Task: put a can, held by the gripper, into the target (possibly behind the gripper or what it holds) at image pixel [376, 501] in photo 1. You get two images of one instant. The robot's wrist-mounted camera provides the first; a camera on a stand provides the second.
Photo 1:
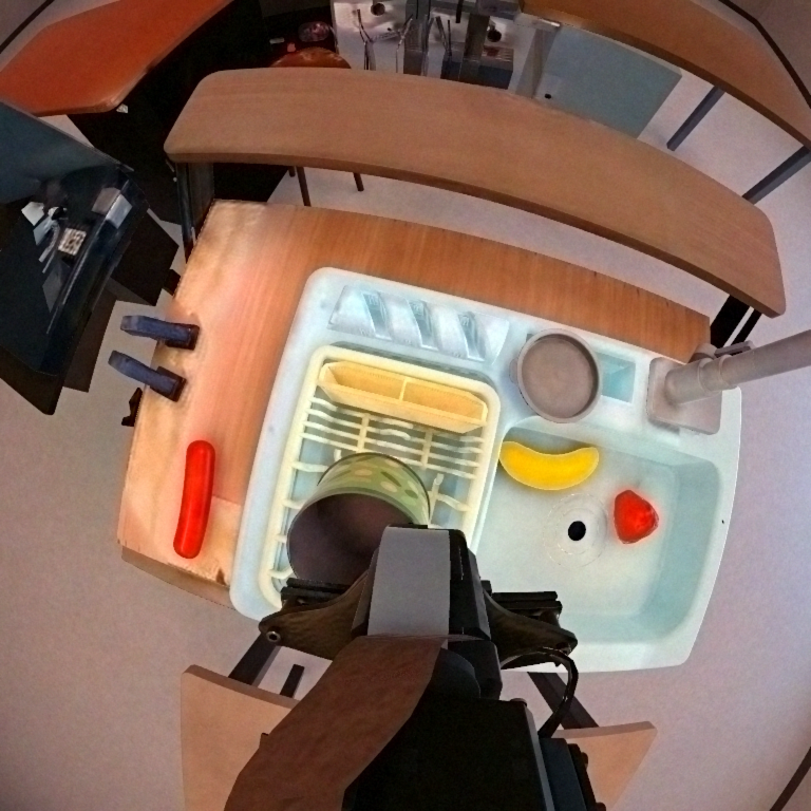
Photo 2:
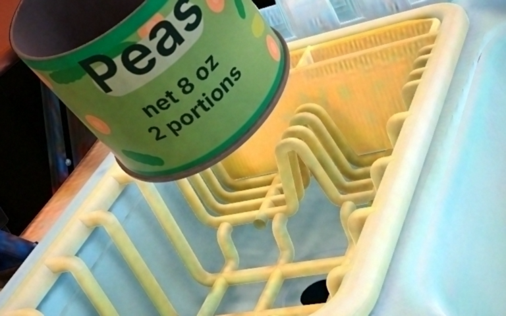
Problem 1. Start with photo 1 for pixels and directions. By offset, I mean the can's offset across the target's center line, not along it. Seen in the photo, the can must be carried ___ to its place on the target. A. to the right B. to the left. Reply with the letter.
A

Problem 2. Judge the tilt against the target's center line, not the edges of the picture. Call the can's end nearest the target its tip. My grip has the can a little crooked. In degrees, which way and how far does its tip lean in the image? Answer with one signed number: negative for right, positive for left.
-4°

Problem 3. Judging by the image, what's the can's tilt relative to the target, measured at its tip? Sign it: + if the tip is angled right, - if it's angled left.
4°

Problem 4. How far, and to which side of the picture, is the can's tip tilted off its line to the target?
4° to the right

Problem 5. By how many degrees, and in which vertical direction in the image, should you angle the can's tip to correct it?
16° down

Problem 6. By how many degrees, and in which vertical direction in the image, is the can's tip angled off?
16° up
